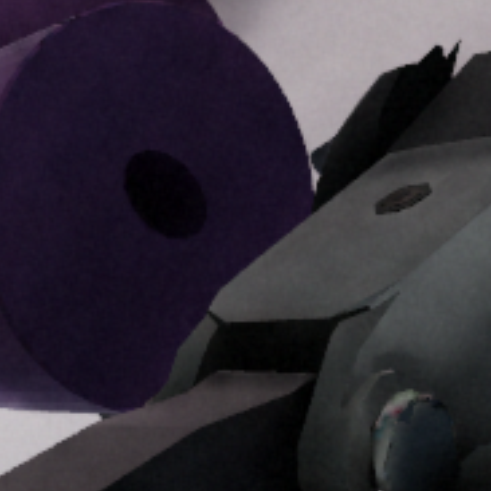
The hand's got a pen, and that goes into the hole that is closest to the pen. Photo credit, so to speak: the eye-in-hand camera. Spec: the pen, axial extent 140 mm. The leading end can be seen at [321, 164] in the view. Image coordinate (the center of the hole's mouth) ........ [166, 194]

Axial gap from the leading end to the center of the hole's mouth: 22.0 mm
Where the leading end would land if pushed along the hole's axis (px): [219, 185]
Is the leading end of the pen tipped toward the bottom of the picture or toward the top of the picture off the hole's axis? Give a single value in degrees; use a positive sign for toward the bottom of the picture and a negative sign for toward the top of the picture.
-1
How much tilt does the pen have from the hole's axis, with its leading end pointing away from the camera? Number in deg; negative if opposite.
-3
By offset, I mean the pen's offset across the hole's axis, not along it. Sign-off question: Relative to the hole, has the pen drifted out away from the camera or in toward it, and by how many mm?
Out away from the camera, 9.2 mm
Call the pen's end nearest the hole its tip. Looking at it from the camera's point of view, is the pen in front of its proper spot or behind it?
behind
